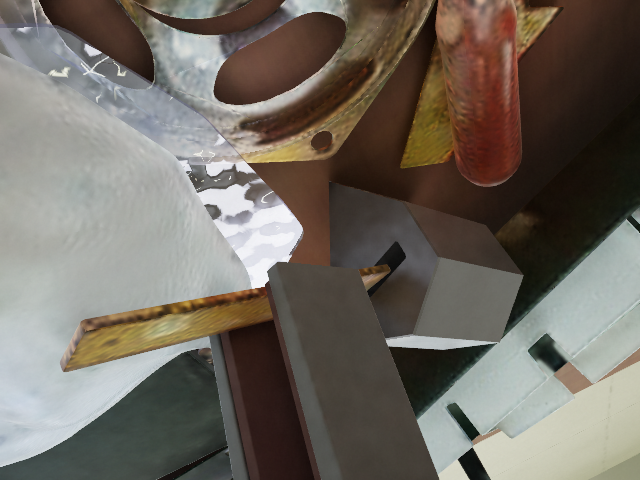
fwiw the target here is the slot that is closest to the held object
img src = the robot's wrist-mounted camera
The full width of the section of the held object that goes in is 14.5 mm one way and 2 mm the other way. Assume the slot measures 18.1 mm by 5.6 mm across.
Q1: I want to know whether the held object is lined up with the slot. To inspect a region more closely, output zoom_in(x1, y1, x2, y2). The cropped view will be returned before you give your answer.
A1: zoom_in(210, 130, 480, 400)
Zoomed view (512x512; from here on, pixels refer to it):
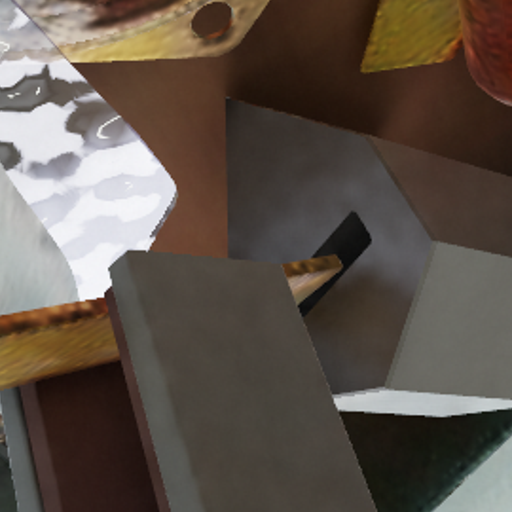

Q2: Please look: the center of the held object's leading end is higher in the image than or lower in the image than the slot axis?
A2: Lower

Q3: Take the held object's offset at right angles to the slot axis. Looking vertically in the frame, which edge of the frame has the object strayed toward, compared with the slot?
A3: The bottom edge

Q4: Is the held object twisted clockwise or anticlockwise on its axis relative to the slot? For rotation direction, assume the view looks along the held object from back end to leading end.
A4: Clockwise

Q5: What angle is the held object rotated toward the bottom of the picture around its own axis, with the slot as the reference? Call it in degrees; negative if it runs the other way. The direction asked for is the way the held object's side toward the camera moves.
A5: 10

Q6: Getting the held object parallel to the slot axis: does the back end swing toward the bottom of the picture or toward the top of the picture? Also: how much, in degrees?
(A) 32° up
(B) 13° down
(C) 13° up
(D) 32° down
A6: C

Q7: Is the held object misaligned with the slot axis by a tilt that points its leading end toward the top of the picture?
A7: Yes

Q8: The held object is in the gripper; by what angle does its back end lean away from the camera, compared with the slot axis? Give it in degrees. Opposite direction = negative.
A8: -9

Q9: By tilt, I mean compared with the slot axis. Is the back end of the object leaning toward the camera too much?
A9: Yes
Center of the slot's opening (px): (320, 272)
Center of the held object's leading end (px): (308, 287)
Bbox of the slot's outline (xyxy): [272, 208, 373, 333]
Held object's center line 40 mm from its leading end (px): (62, 342)
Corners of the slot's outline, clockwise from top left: (354, 208), (373, 240), (289, 333), (272, 301)
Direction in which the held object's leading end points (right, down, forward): [0.68, -0.09, 0.72]
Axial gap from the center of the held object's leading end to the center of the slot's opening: 2 mm
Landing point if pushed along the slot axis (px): (317, 289)
